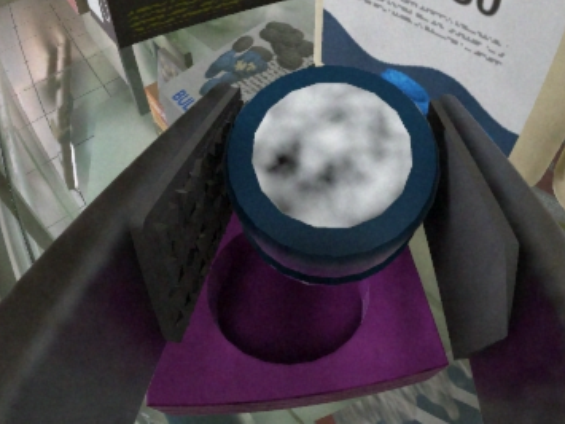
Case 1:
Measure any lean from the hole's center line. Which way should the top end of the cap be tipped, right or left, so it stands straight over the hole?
It should be tipped right.
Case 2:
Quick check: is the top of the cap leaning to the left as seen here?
Yes.
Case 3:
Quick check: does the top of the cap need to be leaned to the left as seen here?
No.
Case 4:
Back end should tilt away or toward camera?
away
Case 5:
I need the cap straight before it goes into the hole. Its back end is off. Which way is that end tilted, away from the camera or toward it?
Toward the camera.
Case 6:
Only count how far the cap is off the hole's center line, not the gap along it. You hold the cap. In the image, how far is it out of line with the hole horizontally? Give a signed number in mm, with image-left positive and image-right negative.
-10 mm
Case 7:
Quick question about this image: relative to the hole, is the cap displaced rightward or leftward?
It's displaced rightward.
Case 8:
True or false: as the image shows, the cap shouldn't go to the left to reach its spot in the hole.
False
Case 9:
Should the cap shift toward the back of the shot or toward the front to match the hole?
Toward the front
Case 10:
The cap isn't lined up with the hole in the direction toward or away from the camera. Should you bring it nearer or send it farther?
Nearer
